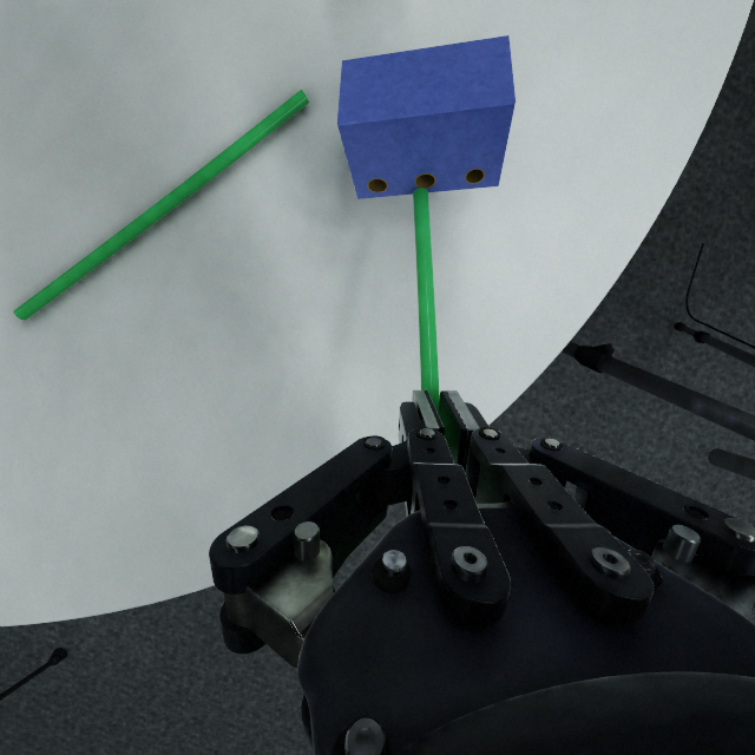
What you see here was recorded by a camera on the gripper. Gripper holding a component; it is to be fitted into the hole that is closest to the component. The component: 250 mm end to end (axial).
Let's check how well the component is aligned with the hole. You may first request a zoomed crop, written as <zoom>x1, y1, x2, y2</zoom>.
<zoom>360, 140, 480, 260</zoom>
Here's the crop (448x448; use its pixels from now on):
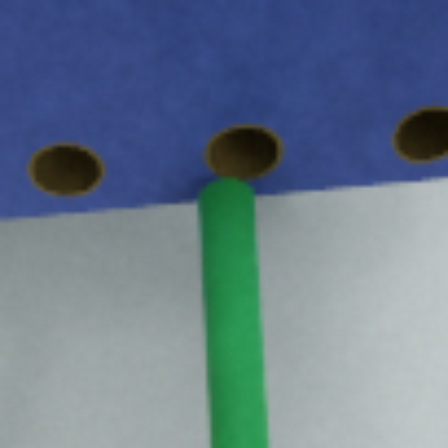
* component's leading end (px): x=225, y=199
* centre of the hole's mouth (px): x=243, y=153
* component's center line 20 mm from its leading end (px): x=229, y=304
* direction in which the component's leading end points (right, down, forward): [0.01, -0.94, 0.33]
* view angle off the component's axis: 45 deg
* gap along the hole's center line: 3 mm
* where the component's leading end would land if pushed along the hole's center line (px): x=225, y=186
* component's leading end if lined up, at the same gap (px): x=243, y=166

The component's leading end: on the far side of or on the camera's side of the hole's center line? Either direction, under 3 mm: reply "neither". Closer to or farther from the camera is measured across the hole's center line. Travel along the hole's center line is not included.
far side

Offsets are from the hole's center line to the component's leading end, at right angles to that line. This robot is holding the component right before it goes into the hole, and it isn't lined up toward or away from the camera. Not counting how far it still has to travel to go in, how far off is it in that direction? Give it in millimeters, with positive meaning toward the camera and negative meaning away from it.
-6 mm

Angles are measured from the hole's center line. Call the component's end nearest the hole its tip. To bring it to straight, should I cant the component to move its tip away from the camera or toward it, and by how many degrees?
Tip toward the camera, 2°

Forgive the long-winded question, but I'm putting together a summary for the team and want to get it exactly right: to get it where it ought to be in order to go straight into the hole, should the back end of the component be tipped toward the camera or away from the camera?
Away

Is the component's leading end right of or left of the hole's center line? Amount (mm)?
left, 3 mm

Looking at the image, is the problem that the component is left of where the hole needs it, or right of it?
It's left of it.
